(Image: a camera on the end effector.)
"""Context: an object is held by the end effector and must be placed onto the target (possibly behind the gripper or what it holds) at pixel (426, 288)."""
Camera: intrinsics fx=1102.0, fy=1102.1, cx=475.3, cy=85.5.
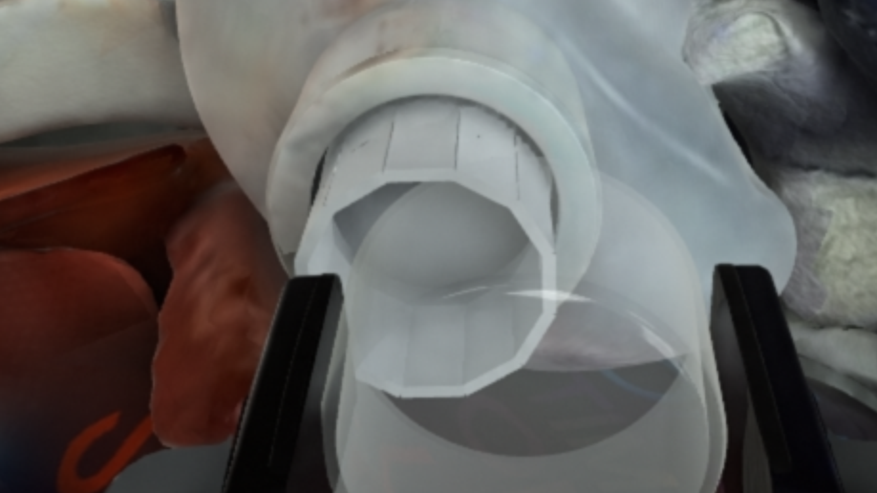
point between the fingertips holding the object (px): [523, 315]
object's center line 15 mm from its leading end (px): [523, 392]
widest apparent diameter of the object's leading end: 358 px
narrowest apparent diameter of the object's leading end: 304 px
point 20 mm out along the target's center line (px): [418, 365]
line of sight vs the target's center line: 30°
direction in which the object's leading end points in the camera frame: [0.04, -0.38, 0.93]
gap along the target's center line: 22.4 mm
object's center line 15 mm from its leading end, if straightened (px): [526, 388]
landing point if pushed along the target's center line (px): [518, 235]
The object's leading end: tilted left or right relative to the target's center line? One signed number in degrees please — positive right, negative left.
1
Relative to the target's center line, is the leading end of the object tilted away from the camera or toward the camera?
toward
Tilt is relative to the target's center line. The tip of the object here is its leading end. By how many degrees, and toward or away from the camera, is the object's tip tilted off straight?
2 degrees, toward the camera.
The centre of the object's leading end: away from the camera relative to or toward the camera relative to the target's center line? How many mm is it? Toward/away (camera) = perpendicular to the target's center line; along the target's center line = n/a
9.3 mm toward
